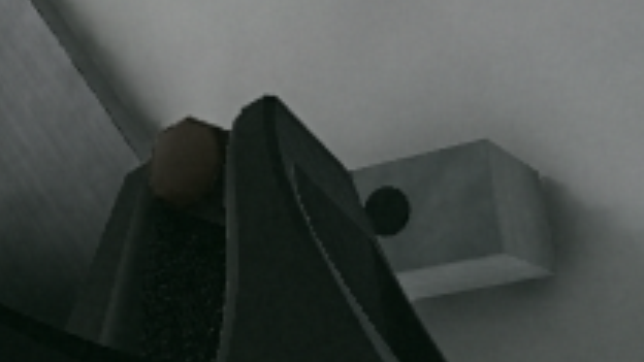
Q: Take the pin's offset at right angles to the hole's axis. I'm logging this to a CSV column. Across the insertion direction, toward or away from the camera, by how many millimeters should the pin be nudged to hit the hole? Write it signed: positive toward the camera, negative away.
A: -2
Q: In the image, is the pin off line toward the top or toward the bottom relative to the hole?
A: Toward the bottom
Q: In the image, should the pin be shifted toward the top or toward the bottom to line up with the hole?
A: Toward the top
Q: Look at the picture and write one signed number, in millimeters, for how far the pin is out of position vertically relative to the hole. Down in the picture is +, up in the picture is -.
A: +5 mm
